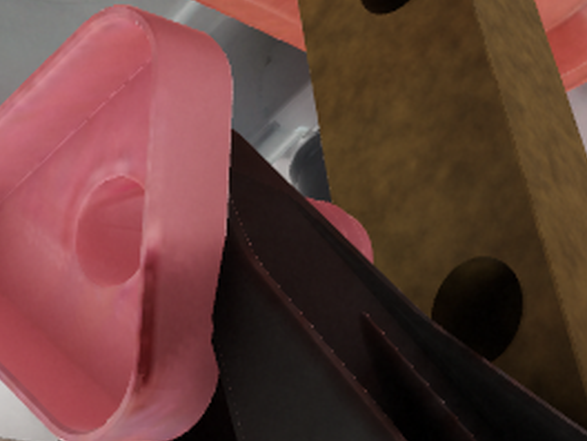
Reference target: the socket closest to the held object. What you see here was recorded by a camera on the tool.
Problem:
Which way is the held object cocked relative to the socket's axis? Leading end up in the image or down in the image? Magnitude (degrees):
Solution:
8° up
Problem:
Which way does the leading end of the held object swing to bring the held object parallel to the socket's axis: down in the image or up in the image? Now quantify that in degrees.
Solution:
8° down
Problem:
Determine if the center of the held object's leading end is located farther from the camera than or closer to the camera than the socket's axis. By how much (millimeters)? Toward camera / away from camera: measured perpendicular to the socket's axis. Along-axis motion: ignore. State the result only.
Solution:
9.1 mm farther
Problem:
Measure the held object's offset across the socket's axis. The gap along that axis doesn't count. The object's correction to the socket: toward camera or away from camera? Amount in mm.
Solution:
Toward camera, 9.1 mm.
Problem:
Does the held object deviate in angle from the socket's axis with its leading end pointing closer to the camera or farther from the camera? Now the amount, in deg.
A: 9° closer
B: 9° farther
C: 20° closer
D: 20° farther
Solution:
B
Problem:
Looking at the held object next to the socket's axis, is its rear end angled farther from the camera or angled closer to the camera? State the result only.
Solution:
closer
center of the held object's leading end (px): (336, 263)
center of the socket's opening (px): (475, 311)
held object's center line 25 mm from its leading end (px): (225, 247)
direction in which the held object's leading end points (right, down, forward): [0.55, 0.21, 0.81]
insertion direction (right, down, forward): [0.62, 0.37, 0.69]
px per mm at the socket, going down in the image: 6.2
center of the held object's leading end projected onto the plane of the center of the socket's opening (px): (433, 302)
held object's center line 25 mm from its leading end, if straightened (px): (216, 215)
